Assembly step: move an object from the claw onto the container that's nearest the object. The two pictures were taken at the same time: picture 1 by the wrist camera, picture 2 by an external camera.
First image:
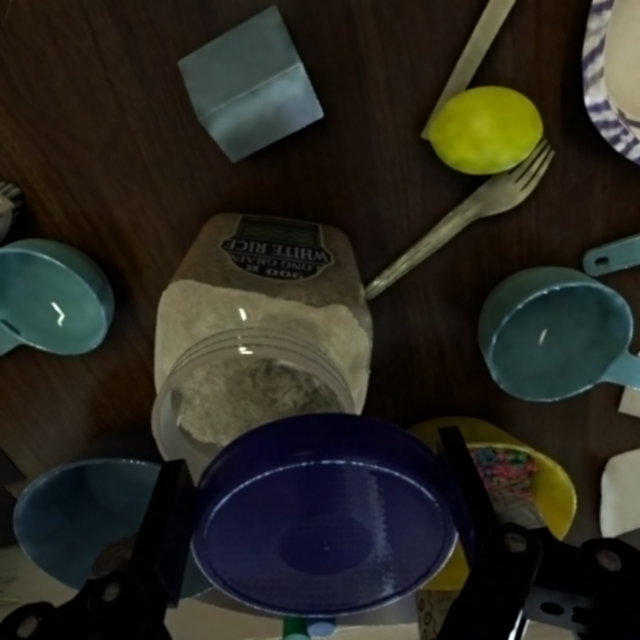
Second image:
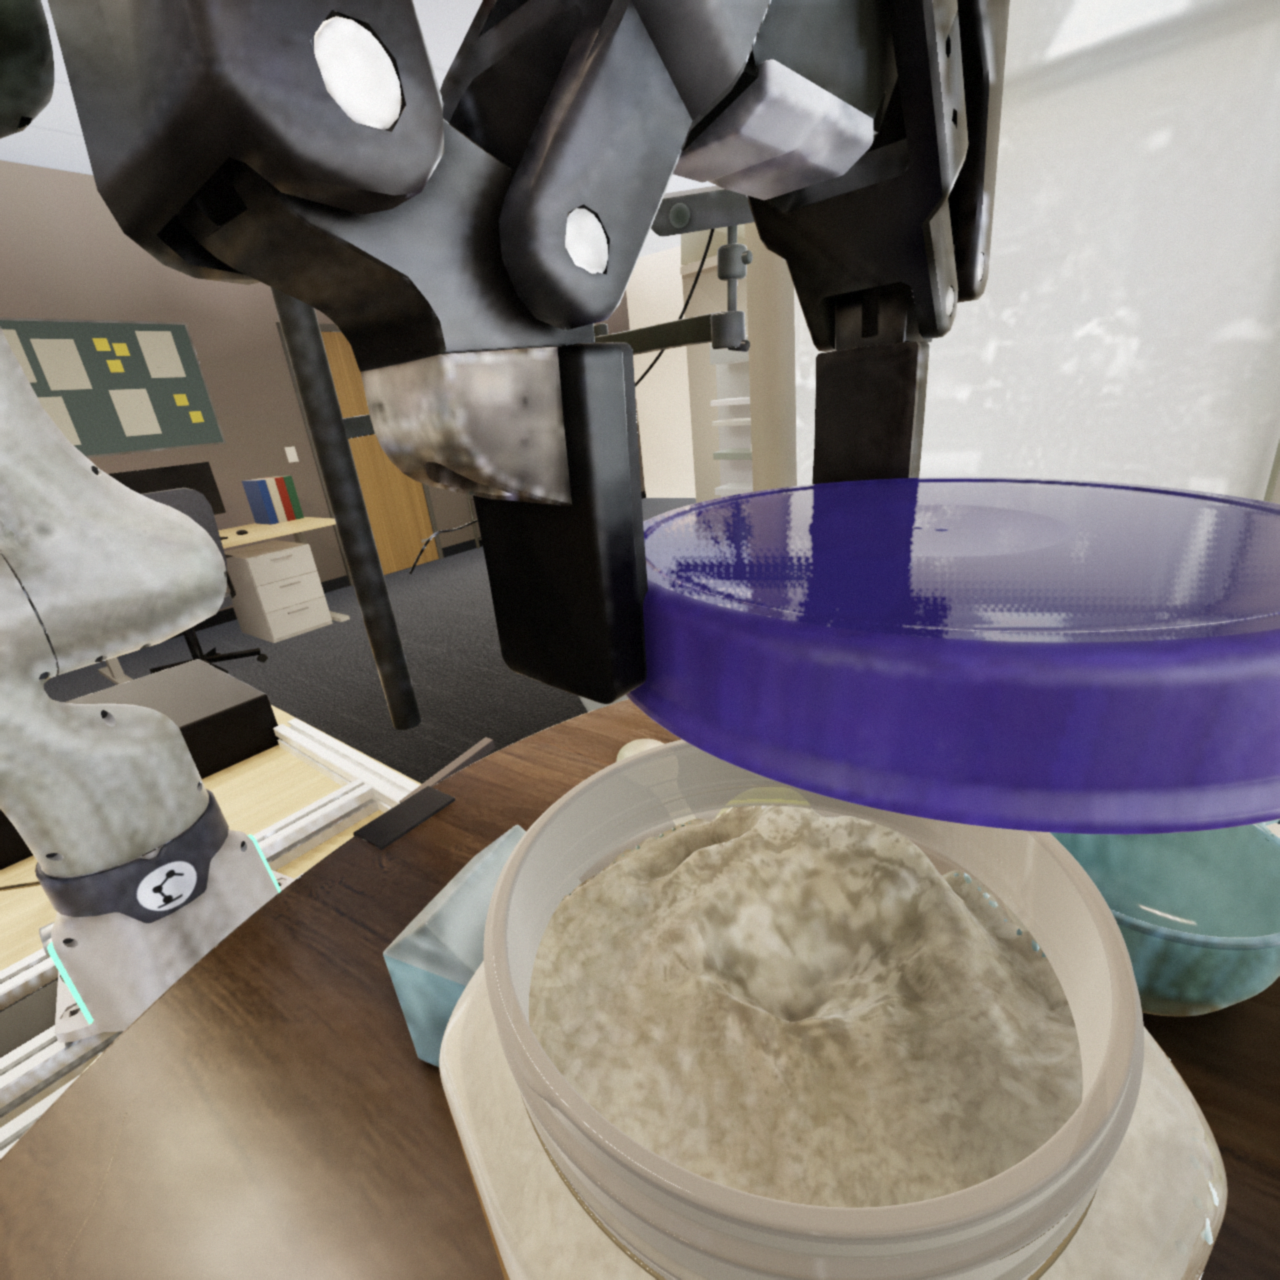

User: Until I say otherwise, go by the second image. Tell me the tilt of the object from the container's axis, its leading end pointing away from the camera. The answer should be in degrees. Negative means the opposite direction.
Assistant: 0
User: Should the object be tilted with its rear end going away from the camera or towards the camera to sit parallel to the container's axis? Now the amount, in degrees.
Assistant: 0 deg
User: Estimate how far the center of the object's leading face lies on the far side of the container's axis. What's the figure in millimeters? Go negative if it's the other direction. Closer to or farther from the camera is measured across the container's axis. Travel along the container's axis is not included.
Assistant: 20.9
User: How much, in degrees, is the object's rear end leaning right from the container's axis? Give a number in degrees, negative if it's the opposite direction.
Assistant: 1
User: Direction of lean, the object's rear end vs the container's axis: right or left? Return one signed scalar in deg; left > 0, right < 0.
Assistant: -1
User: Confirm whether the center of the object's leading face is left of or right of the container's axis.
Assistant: Right
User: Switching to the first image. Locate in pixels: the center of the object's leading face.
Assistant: x=323, y=508
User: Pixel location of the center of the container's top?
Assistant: x=255, y=437
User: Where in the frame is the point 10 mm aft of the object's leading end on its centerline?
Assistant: x=324, y=532
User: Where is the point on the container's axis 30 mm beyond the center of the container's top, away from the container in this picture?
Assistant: x=248, y=495
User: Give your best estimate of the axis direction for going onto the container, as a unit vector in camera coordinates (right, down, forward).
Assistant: [-0.04, -0.49, 0.87]
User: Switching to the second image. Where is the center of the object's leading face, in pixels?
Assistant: x=920, y=625
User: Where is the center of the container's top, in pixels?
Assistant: x=776, y=868
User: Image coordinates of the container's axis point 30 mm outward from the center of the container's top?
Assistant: x=774, y=690
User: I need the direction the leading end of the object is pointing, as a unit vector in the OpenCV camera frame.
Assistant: [0.08, 0.92, 0.37]
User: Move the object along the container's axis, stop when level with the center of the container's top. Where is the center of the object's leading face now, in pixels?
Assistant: x=905, y=800
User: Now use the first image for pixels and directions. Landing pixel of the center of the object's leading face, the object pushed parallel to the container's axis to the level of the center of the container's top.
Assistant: x=320, y=446
